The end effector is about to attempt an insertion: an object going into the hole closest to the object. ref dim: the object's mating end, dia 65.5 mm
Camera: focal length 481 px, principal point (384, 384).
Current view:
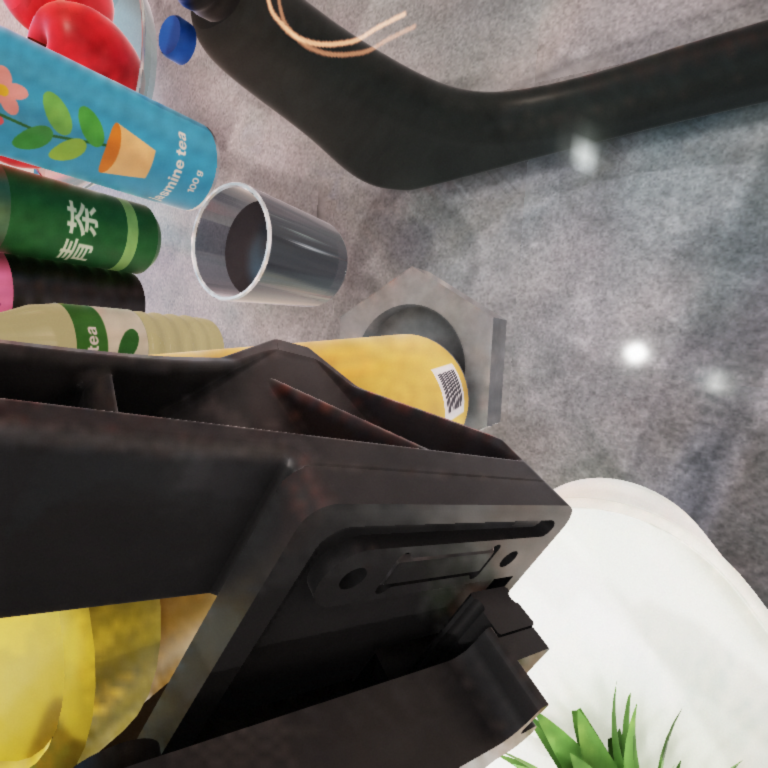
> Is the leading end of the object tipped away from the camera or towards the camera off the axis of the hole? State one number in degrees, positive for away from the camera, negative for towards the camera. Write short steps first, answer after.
Leading end at (408, 396)
10 mm back along its center line: (401, 399)
If it were straight, that would be at (398, 398)
The difference has a component of 2.2 px towards the camera
At about 1.71 px/mm, that's 2.2 / 1.71 = 1.3 mm
Its tail end leans asin(1.3 / 10) = 7° that way, so its leading end points away from the camera
Final answer: +7
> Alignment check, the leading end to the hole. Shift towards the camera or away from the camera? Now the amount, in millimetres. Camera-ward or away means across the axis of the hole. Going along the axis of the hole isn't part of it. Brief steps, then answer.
Leading end at (408, 396), hole at (406, 366)
Gap along the axis ≈ 5.6 mm
Pushed straight in, it lands at (413, 396)
Its miss has a component of 4.2 px towards the camera
Scale that way ≈ 1.64 px/mm
Offset = 4.2 / 1.64 = 2.6 mm
Final answer: Away, 2.6 mm
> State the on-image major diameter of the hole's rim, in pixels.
124 px
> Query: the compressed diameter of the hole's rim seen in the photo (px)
109 px
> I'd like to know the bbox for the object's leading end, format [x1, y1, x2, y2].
[353, 334, 468, 456]
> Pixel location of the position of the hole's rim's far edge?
(356, 371)
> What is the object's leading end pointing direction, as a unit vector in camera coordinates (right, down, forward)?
[0.41, -0.12, 0.91]
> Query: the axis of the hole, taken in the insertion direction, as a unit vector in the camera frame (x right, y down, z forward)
[0.53, -0.04, 0.85]
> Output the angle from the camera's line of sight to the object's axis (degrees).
23°
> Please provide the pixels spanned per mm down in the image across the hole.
1.9
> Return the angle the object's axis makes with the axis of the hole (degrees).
9°
